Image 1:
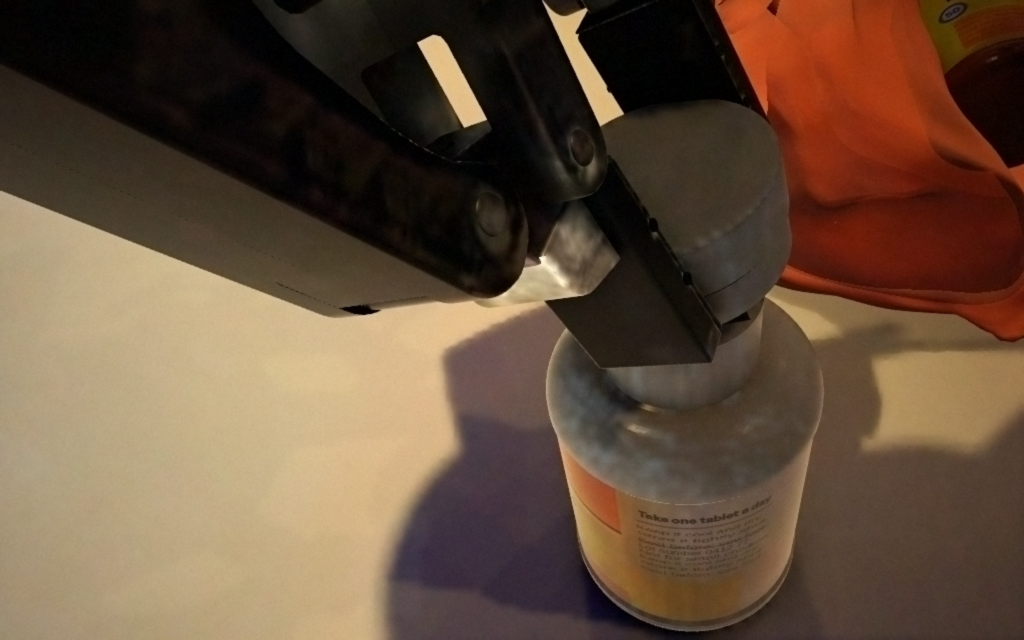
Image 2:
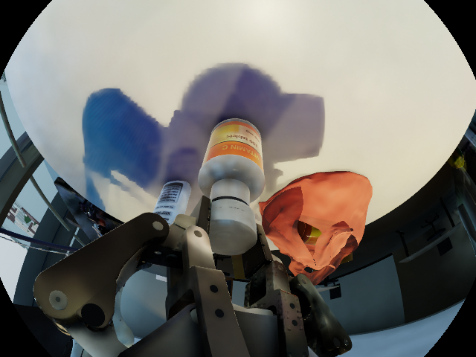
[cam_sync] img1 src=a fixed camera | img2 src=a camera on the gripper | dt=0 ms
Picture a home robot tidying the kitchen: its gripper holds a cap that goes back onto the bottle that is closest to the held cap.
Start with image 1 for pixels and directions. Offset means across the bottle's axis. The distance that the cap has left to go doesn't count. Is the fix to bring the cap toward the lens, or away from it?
Toward the lens, 0.8 mm.
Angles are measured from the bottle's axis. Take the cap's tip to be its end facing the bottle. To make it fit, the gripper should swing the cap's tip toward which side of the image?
Left
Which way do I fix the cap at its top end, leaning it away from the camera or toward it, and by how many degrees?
Away from the camera, 3°
